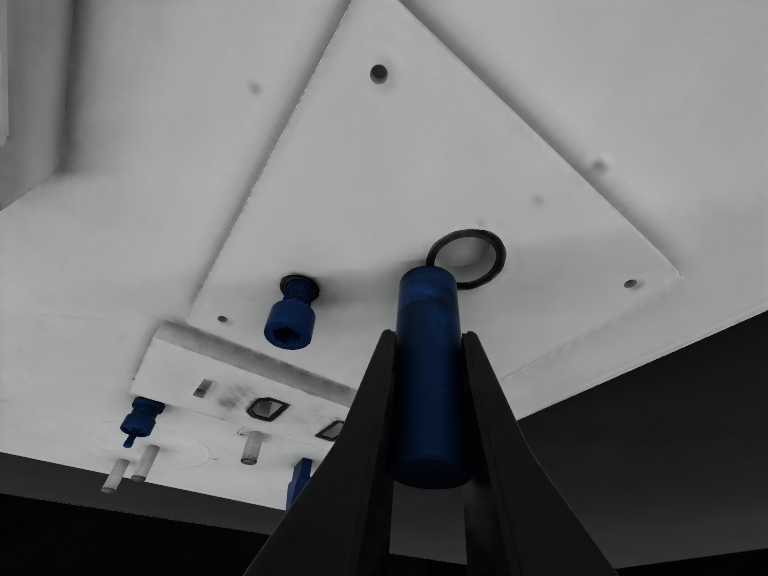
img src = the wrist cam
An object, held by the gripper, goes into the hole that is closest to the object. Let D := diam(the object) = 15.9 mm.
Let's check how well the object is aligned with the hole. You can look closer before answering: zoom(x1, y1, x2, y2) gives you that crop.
zoom(260, 200, 580, 520)
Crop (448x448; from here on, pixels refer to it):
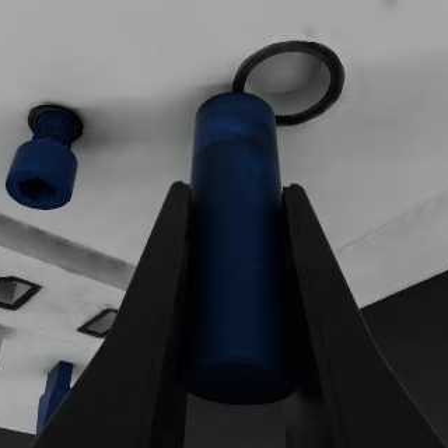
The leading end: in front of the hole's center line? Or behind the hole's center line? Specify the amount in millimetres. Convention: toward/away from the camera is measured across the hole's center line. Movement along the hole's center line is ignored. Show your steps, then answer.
Leading end at (234, 120), hole at (287, 86)
Gap along the axis ≈ 4.5 mm
Pushed straight in, it lands at (233, 105)
Its miss has a component of 10.0 px away from the viewer
Scale that way ≈ 3.68 px/mm
Offset = 10.0 / 3.68 = 2.7 mm
So: 2.7 mm behind
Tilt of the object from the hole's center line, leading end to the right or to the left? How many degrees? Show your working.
Leading end at (234, 120)
30 mm back along its center line: (235, 251)
If it were straight, that would be at (246, 252)
The difference has a component of 10.6 px to the left
At about 6.39 px/mm, that's 10.6 / 6.39 = 1.7 mm
Its tail end leans asin(1.7 / 30) = 3° that way, so its leading end points to the right
So: 3 degrees right
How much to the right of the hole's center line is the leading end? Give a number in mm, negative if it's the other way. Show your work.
Leading end at (234, 120), hole at (287, 86)
Gap along the axis ≈ 4.5 mm
Pushed straight in, it lands at (233, 105)
Its miss has a component of 56.1 px to the left
Scale that way ≈ 5.01 px/mm
Offset = 56.1 / 5.01 = 11.2 mm
So: -11.2
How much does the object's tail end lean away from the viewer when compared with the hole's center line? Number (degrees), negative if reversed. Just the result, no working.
-1
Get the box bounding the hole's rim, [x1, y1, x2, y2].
[244, 52, 331, 117]
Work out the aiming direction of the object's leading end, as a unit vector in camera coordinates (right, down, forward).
[0.08, -0.69, 0.72]
